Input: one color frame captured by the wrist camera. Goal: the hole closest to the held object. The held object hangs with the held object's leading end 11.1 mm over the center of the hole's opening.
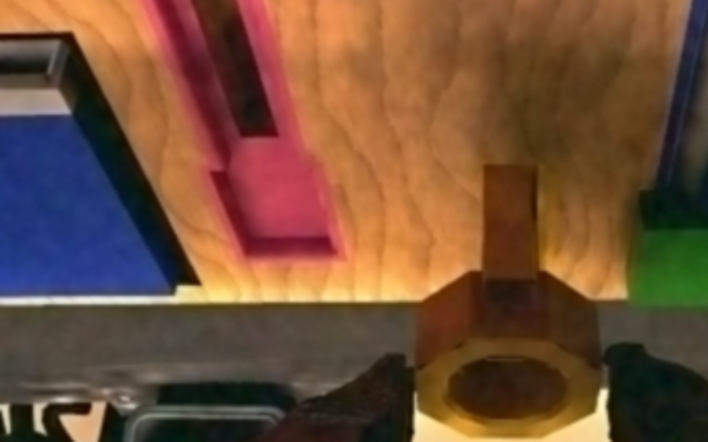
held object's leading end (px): [503, 242]
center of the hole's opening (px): [518, 230]
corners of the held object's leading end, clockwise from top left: [483, 162], [530, 162], [521, 310], [481, 309]
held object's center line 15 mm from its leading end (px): [505, 318]
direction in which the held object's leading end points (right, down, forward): [0.02, -0.74, 0.67]
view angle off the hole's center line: 58°
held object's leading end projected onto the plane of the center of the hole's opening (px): [503, 185]

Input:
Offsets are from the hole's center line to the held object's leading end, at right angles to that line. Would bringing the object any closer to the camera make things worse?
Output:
Yes

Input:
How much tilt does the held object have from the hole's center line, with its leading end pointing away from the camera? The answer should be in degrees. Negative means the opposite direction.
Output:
9

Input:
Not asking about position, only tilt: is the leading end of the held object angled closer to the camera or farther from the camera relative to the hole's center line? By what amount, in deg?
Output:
9° farther

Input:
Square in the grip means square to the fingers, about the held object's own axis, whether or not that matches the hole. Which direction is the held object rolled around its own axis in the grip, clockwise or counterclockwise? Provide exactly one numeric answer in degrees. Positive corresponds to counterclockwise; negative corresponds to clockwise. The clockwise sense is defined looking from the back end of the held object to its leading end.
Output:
-1
